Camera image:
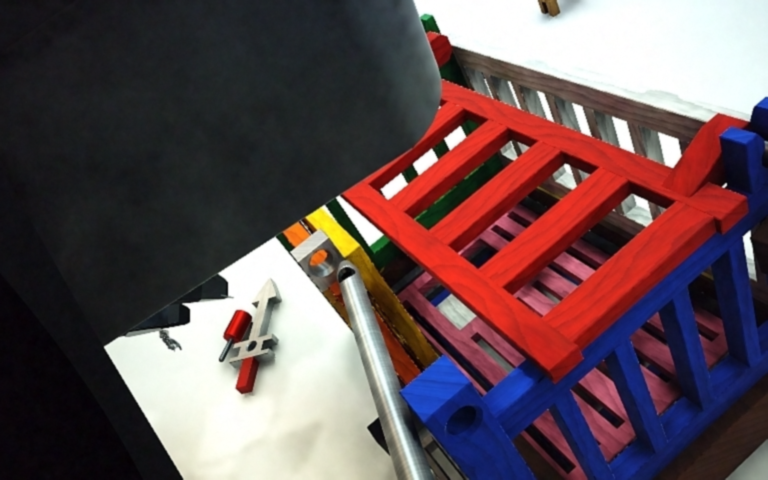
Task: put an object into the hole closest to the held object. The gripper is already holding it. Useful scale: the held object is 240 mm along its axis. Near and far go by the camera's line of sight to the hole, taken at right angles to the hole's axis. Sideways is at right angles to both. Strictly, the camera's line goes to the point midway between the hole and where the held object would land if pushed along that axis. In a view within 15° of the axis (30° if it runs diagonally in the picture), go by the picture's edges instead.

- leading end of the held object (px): (345, 265)
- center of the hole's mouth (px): (323, 262)
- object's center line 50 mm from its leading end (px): (376, 359)
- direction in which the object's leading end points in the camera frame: [-0.23, -0.50, 0.83]
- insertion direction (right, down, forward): [-0.46, -0.41, 0.79]
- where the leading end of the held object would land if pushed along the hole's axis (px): (339, 259)
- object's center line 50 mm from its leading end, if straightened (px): (416, 341)
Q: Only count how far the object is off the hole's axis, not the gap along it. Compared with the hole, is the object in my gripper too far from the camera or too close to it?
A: It's too far from the camera.
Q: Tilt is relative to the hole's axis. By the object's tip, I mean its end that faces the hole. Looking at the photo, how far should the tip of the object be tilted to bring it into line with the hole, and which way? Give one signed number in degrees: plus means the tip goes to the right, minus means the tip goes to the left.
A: -14°
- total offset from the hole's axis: 0.006 m
